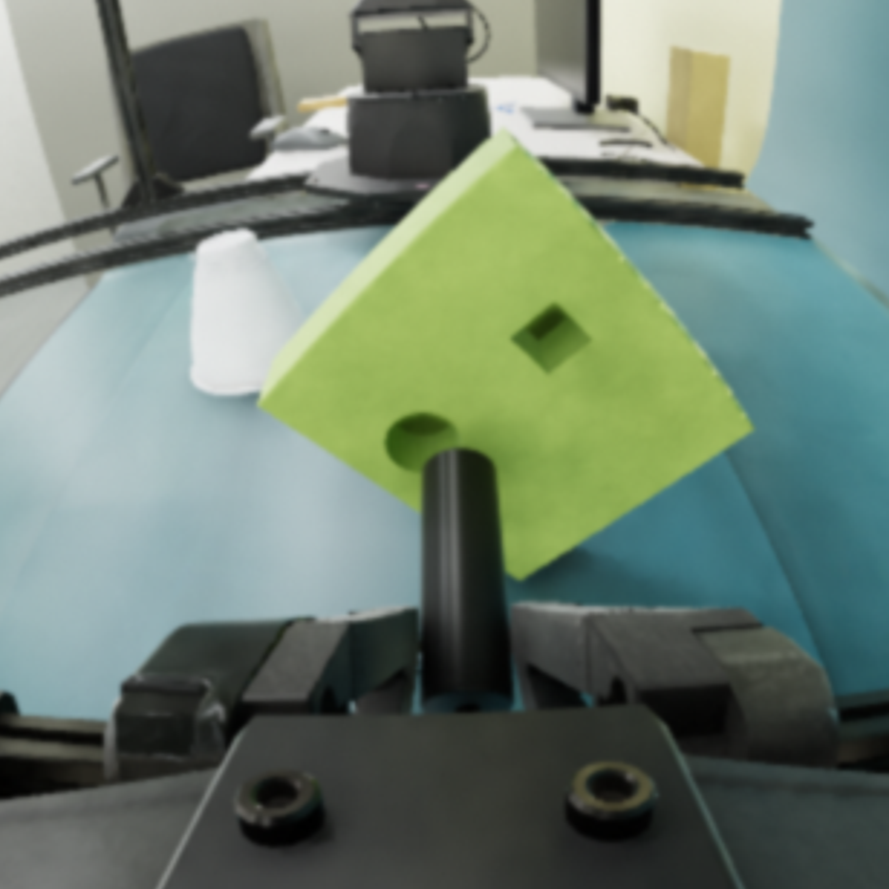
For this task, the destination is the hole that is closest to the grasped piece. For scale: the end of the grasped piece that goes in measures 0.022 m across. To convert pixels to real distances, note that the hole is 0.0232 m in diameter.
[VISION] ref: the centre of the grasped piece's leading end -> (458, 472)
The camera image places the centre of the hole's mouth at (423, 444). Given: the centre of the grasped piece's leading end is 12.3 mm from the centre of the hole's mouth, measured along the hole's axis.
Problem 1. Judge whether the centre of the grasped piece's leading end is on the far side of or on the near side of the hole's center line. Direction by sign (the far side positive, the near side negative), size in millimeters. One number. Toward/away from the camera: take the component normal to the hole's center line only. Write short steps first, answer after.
Leading end at (458, 472), hole at (423, 444)
Gap along the axis ≈ 12.3 mm
Pushed straight in, it lands at (457, 446)
Its miss has a component of 3.8 px to the far side
Scale that way ≈ 2.58 px/mm
Offset = 3.8 / 2.58 = 1.5 mm
Final answer: +1.5
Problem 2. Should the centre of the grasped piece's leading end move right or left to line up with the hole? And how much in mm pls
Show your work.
Leading end at (458, 472), hole at (423, 444)
Gap along the axis ≈ 12.3 mm
Pushed straight in, it lands at (457, 446)
Its miss has a component of 34.1 px right
Scale that way ≈ 3.29 px/mm
Offset = 34.1 / 3.29 = 10.4 mm
Final answer: Left, 10.4 mm
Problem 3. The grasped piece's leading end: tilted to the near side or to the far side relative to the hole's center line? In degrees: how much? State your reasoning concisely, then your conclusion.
Leading end at (458, 472)
50 mm back along its center line: (465, 624)
If it were straight, that would be at (466, 609)
The difference has a component of 16.8 px to the far side
At about 2.48 px/mm, that's 16.8 / 2.48 = 6.8 mm
Its rear end leans asin(6.8 / 50) = 8° that way, so its leading end points to the near side
Final answer: Near side, 8°
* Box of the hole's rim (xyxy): [384, 412, 461, 473]
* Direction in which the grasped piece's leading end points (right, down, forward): [0.00, -0.84, 0.55]
